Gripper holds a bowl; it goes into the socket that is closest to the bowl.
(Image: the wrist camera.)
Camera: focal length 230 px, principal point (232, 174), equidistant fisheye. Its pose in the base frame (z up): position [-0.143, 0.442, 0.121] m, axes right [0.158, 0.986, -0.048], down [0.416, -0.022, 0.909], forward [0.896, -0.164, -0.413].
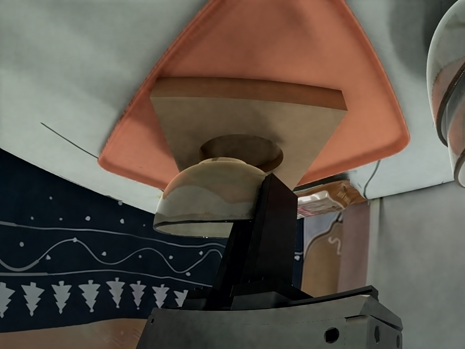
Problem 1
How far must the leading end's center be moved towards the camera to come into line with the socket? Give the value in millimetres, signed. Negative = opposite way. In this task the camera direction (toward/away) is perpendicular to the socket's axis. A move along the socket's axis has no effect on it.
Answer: 6

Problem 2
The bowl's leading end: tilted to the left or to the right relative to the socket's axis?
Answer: left

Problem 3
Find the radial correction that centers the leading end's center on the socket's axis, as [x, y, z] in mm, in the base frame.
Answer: [-3.1, 16.8, 0.0]

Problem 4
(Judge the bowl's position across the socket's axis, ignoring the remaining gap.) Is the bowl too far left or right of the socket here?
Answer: left

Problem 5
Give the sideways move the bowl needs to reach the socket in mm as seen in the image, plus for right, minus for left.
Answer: +16 mm

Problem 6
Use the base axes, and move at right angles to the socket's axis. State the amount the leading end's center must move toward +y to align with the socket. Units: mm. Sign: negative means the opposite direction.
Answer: 17

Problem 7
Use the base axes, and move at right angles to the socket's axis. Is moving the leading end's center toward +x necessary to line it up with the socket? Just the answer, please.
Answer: no

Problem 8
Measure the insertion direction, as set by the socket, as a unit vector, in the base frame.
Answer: [0.00, 0.00, -1.00]

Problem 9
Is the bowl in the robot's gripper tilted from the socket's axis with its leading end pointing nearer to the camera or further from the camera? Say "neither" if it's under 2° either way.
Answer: nearer

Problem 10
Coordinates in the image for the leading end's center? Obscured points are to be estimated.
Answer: (222, 167)

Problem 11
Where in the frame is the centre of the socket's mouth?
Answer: (240, 158)

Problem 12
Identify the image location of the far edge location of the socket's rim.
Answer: (238, 175)

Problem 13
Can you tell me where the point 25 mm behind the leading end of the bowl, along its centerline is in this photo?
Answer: (222, 194)

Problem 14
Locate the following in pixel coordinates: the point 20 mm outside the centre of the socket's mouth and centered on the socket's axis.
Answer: (240, 178)

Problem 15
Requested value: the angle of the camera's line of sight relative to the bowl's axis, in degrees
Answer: 68°

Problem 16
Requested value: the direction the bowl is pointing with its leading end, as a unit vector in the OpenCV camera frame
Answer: [-0.02, -0.94, 0.35]

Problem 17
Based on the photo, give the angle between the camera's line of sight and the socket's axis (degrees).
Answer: 61°

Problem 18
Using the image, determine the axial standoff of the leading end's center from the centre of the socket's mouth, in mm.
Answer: 7 mm

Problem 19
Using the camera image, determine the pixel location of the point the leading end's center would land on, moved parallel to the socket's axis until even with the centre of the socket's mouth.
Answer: (223, 160)
